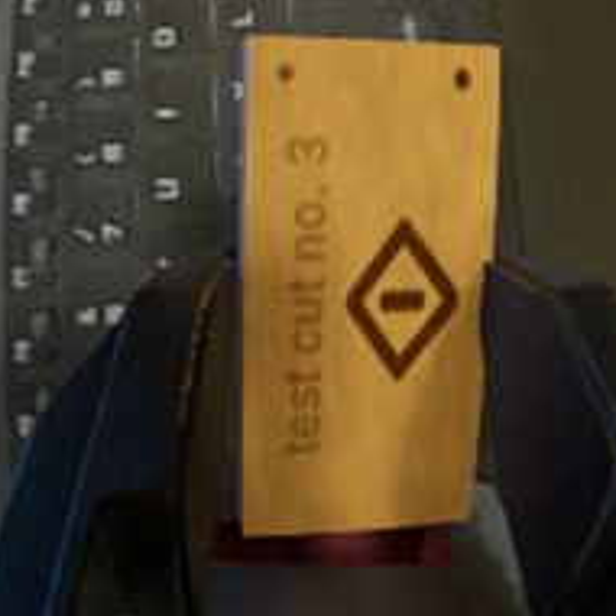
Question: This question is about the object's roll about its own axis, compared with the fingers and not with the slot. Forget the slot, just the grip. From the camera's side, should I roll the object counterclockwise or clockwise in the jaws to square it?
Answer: clockwise
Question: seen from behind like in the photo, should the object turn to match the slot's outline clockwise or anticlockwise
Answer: clockwise
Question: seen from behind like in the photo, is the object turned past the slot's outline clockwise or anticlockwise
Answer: anticlockwise
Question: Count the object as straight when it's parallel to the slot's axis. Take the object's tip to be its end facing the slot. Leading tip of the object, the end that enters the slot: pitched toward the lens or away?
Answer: Toward the lens
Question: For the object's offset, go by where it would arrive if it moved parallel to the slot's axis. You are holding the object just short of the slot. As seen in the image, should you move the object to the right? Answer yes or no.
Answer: No
